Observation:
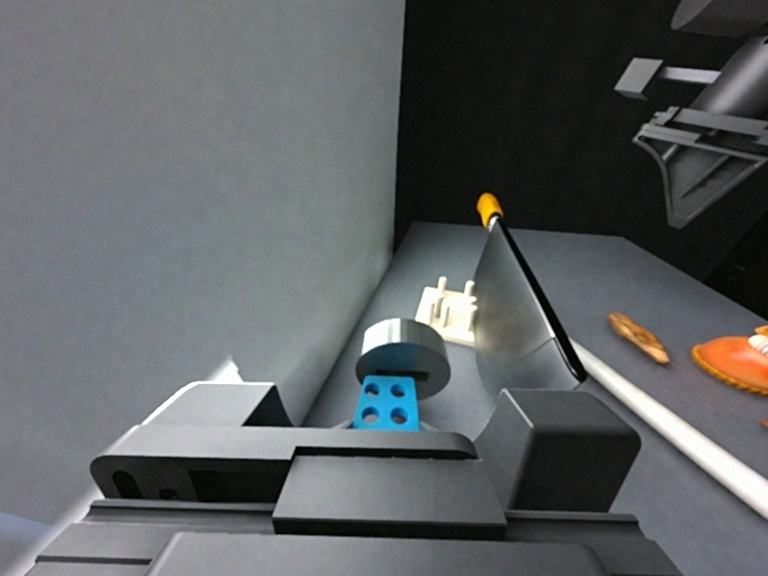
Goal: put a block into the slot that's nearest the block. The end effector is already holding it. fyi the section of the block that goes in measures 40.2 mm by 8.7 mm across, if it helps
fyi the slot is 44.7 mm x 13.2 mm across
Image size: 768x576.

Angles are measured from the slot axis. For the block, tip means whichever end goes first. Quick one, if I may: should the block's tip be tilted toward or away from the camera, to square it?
Toward

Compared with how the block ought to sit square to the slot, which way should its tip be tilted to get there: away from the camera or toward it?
Toward it

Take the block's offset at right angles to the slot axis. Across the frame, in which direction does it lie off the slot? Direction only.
left
